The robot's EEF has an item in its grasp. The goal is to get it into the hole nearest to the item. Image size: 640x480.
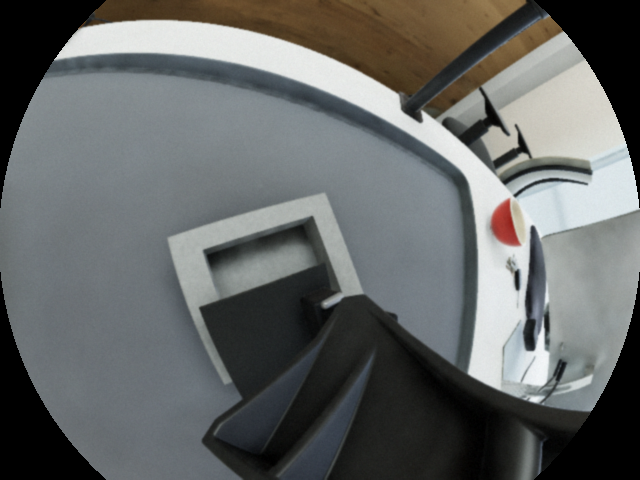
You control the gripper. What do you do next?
Swing the item's tail end 11° left and 10° up in the image, pivoting on its leading end. Twist it 2° counterclockwise, as seen from its tail end. Move the item 29.8 mm up in the image. Then slide it straight in.

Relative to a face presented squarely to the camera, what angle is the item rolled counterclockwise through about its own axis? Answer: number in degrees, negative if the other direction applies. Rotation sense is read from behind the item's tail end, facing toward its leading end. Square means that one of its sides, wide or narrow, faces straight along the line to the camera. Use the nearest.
-27
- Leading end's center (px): (282, 334)
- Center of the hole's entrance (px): (278, 280)
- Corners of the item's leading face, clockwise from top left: (198, 306), (323, 262), (342, 347), (243, 399)
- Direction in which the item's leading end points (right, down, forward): [-0.55, 0.00, 0.83]

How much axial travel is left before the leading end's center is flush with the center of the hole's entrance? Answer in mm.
Unclear from nearly end-on: about 0 to 13 mm. A look from the side would help.
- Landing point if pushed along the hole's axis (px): (277, 330)
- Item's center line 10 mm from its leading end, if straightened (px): (287, 338)
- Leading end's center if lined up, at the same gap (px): (282, 279)
